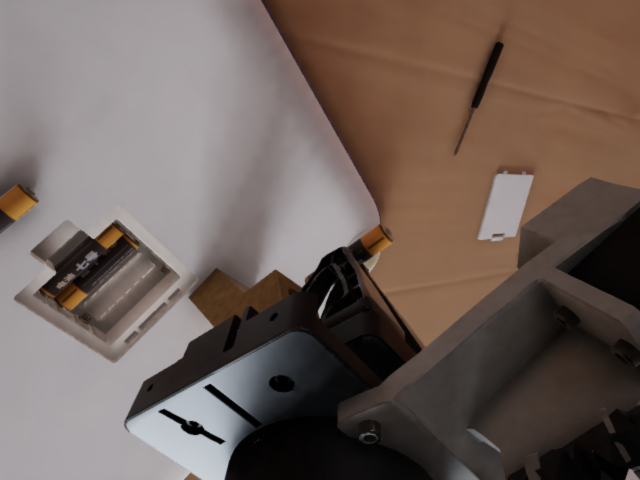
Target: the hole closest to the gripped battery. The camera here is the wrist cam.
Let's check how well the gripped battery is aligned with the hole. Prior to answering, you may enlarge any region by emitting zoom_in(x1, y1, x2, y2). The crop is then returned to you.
zoom_in(270, 230, 380, 340)
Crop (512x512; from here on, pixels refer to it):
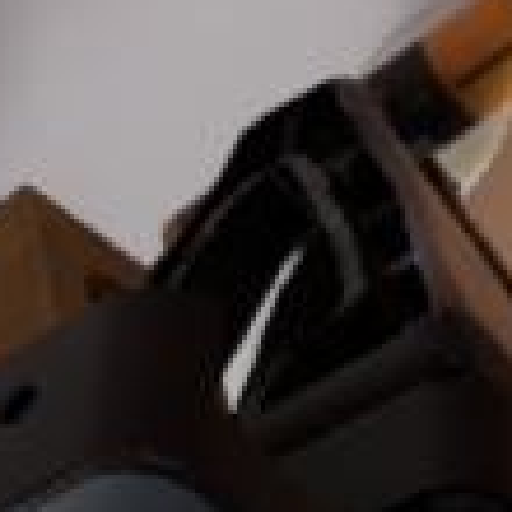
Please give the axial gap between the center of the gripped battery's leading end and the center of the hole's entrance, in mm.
10.6 mm
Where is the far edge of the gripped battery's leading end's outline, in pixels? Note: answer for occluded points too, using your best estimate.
(206, 254)
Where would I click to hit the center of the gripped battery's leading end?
(191, 265)
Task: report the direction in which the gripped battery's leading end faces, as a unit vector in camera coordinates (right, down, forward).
[-0.76, 0.57, 0.30]
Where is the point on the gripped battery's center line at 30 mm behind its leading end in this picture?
(431, 93)
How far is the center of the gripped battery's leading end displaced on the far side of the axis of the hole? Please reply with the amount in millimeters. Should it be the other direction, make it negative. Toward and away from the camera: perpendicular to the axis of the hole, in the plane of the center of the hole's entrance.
-2.9
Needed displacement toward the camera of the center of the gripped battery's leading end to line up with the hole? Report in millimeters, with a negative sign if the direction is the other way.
-2.9
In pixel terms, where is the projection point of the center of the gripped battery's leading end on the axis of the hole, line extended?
(199, 257)
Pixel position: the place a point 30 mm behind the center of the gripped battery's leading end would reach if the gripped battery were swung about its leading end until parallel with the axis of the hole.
(430, 92)
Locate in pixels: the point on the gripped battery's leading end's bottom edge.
(221, 307)
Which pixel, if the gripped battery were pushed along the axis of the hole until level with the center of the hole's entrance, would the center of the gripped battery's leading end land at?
(111, 323)
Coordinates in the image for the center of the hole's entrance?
(120, 315)
